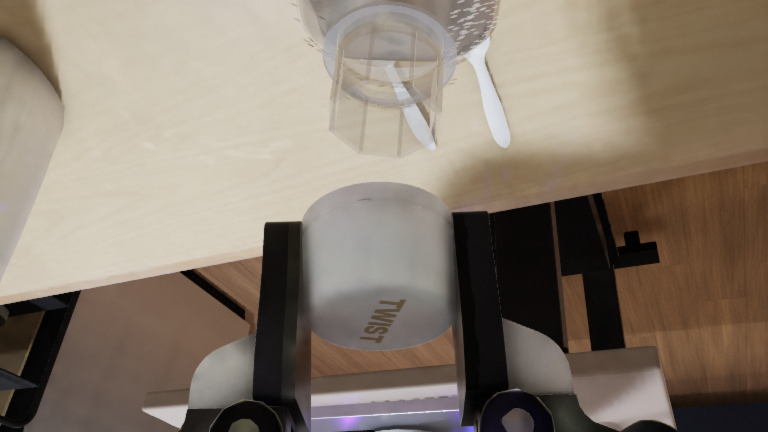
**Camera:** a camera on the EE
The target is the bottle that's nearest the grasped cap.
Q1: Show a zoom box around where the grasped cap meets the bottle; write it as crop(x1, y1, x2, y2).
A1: crop(180, 0, 570, 390)
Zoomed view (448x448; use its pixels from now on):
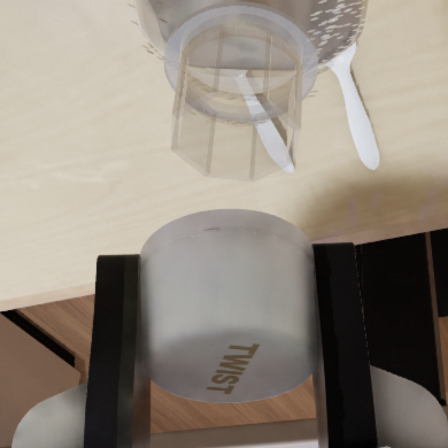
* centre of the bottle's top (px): (234, 139)
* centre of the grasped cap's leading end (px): (226, 262)
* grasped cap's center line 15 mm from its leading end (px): (228, 333)
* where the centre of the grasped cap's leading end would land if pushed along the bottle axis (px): (235, 157)
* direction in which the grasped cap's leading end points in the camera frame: [-0.03, -0.82, 0.58]

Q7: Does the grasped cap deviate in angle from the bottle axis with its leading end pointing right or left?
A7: left

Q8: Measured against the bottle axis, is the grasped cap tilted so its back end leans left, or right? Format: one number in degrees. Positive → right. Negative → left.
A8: 5.5
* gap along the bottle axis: 25.4 mm
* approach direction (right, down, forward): [0.07, -0.83, 0.56]

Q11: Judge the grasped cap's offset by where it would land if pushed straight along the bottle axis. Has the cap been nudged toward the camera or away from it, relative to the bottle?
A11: Away from it

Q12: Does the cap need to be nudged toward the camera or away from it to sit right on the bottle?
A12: Toward it
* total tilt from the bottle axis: 5.7°
